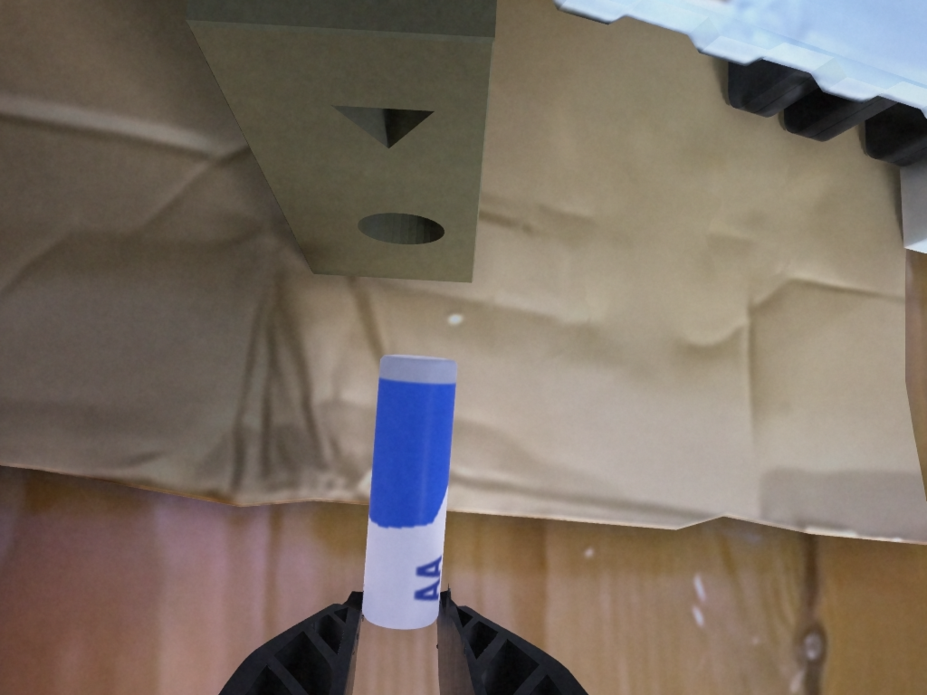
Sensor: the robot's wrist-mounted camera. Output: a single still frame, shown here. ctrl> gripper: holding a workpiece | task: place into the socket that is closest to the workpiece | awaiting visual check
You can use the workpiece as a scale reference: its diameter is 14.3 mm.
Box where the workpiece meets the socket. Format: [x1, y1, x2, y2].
[230, 60, 790, 620]
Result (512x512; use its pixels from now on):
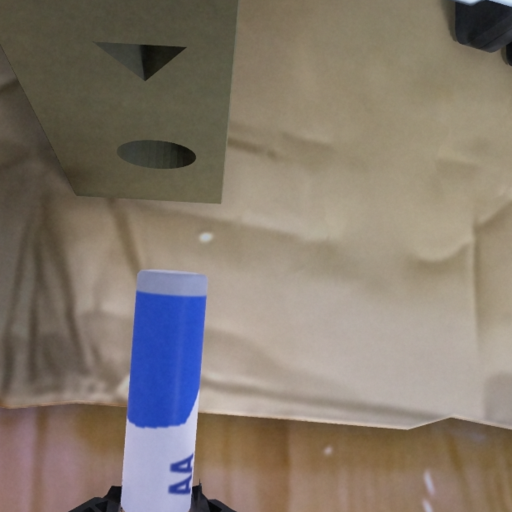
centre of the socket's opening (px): (156, 155)
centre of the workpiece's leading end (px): (173, 271)
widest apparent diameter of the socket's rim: 80 px
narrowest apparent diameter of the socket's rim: 28 px
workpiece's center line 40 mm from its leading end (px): (158, 465)
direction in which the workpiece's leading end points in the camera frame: [0.08, -1.00, -0.03]
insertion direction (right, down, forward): [0.05, -0.97, 0.22]
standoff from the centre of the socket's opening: 29 mm
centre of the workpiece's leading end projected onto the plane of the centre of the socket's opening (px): (181, 139)
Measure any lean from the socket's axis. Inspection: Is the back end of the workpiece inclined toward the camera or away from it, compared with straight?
The back end is inclined 15° away from the camera.
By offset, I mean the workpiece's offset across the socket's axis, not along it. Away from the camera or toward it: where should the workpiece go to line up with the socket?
Away from it
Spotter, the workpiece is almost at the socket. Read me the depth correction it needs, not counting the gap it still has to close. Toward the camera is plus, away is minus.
-11 mm
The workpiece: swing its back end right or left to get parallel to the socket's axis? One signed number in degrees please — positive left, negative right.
0
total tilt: 15°
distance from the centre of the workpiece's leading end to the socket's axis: 12 mm
